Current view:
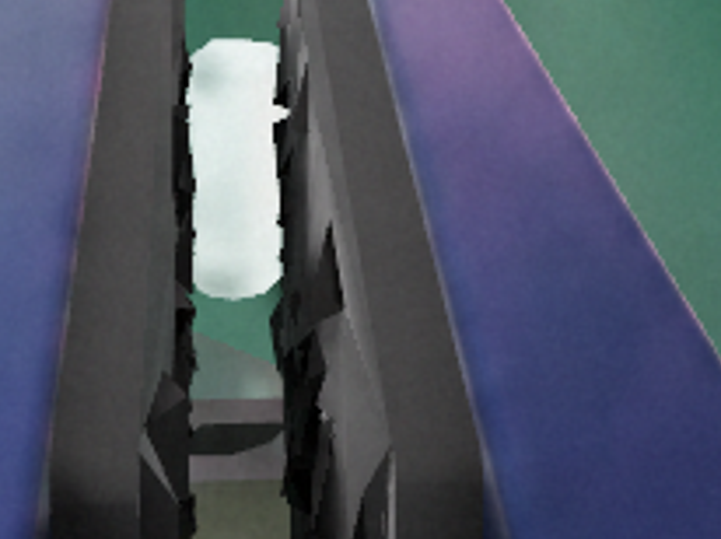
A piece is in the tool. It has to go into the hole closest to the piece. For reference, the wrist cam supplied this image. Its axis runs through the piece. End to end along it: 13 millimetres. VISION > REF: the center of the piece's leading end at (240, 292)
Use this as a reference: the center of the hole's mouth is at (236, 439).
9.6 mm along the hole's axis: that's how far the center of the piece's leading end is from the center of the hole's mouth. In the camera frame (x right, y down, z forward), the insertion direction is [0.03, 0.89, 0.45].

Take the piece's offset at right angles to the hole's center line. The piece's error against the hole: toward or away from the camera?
Toward
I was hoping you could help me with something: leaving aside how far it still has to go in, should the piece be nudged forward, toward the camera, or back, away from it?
back
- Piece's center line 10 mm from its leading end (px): (239, 105)
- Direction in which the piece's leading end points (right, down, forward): [0.02, 0.88, 0.47]
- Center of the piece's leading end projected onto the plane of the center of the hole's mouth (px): (240, 456)
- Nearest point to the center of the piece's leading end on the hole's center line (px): (236, 276)
